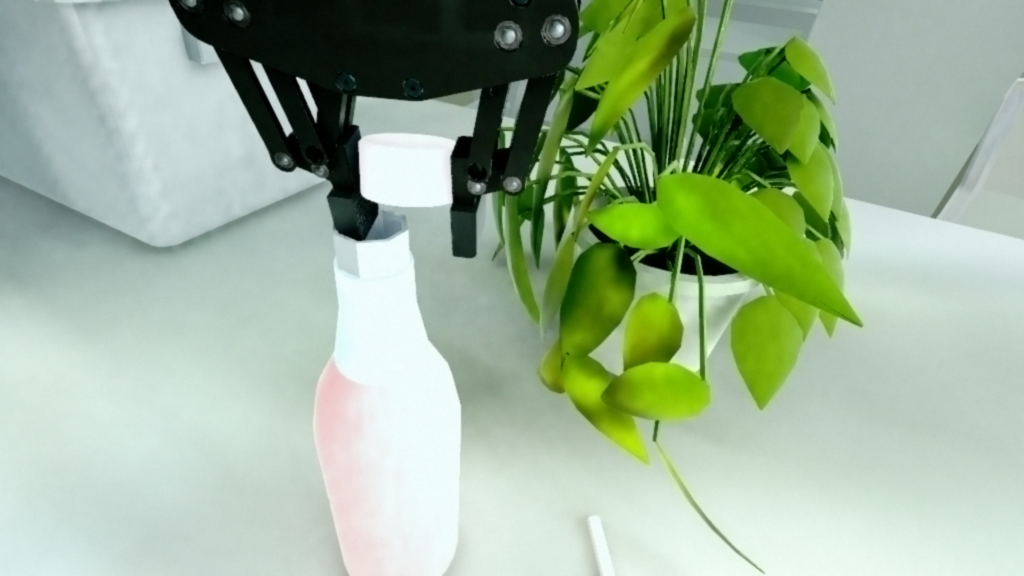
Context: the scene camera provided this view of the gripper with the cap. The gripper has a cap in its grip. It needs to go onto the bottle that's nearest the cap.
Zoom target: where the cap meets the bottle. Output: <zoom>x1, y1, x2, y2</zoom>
<zoom>270, 70, 550, 350</zoom>
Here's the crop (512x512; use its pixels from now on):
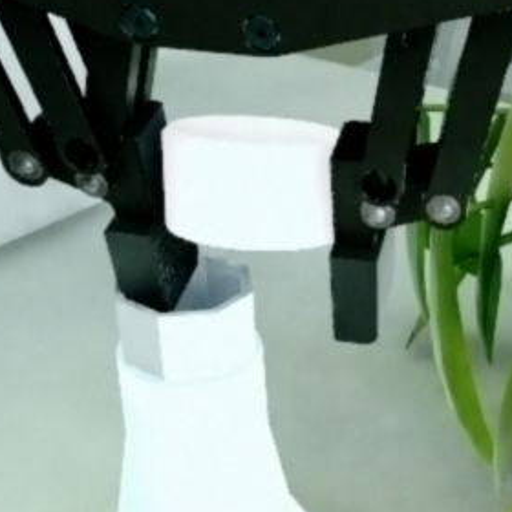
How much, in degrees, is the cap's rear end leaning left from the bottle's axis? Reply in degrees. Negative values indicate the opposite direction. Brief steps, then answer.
Bottom at (258, 226)
10 mm back along its center line: (258, 166)
If it were straight, that would be at (255, 169)
The difference has a component of 2.9 px right
At about 6.19 px/mm, that's 2.9 / 6.19 = 0.5 mm
Its rear end leans asin(0.5 / 10) = 3° that way, so its bottom points left
Answer: -3
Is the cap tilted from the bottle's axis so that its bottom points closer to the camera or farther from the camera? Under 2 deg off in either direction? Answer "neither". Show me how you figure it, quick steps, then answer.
If it were straight, the cap would be seen about 65° from end-on
It's seen about 76° from end-on
Its rear end leans 76 - 65 = 11° farther from the camera, so its bottom points closer to the camera
Answer: Closer
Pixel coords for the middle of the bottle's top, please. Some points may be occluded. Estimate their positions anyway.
(183, 282)
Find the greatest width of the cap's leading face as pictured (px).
181
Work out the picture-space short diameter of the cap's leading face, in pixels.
45
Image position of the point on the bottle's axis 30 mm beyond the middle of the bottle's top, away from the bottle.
(167, 113)
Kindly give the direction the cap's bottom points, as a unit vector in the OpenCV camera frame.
[-0.08, 0.91, 0.41]
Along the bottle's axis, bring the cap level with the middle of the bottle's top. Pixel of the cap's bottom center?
(260, 286)
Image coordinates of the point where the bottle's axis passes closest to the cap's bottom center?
(178, 221)
